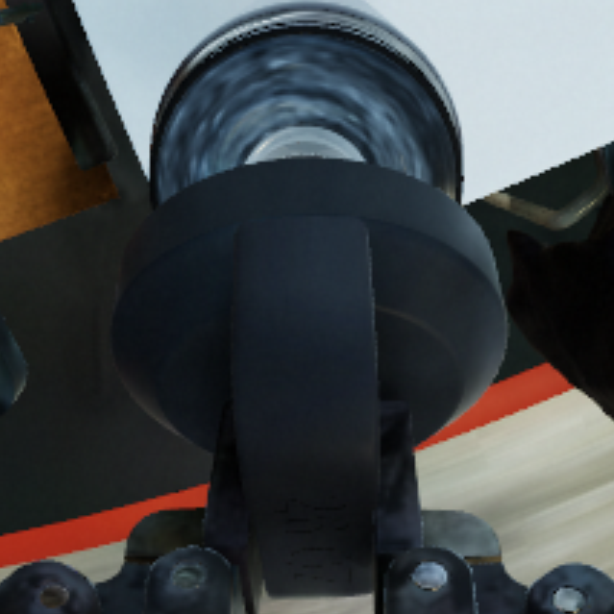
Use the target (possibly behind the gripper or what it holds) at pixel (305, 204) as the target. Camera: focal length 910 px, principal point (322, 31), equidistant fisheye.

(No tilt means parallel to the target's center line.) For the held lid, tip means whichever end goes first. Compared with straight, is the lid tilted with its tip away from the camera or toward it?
It's tilted with its tip toward the camera.
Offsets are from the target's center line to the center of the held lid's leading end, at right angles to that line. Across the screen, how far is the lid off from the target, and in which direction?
1 mm to the right
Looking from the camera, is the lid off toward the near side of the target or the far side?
Far side
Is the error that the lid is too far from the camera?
Yes
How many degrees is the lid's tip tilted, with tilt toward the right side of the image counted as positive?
-2°
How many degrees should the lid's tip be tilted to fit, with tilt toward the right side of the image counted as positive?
2°
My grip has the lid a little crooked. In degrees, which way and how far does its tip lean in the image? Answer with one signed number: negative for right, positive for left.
2°
